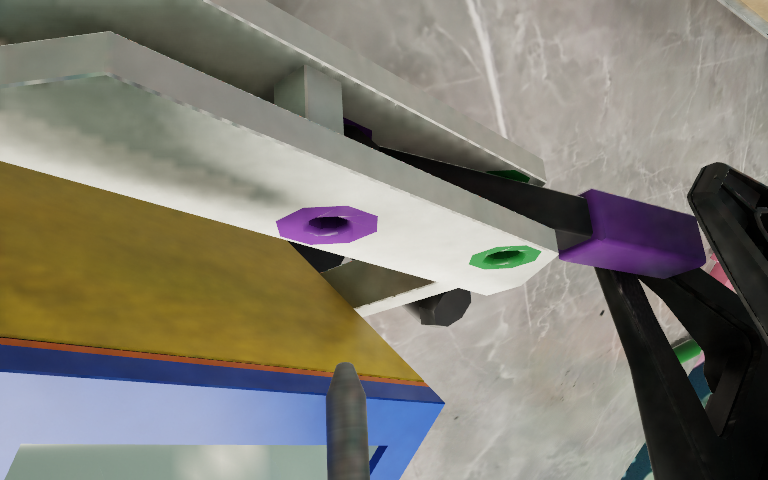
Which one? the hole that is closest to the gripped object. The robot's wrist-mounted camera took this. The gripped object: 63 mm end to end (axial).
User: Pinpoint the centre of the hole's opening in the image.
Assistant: [327, 226]

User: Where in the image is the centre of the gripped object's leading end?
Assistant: [344, 363]

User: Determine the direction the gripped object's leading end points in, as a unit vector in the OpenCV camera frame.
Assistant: [-0.06, -0.91, 0.40]

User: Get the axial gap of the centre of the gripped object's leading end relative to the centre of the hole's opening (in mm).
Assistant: 24.7 mm

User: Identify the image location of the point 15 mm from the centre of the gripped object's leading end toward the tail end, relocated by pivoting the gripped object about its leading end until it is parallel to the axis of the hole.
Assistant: [349, 468]

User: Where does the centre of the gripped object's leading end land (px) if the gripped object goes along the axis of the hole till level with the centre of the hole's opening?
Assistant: [337, 212]

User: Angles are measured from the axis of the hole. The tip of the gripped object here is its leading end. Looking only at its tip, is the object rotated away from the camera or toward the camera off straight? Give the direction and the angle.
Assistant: Away from the camera, 3.0°

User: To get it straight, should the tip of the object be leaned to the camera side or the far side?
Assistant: Lean it 3.0° to the camera side.

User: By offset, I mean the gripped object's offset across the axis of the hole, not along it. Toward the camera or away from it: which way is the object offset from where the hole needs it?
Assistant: Toward
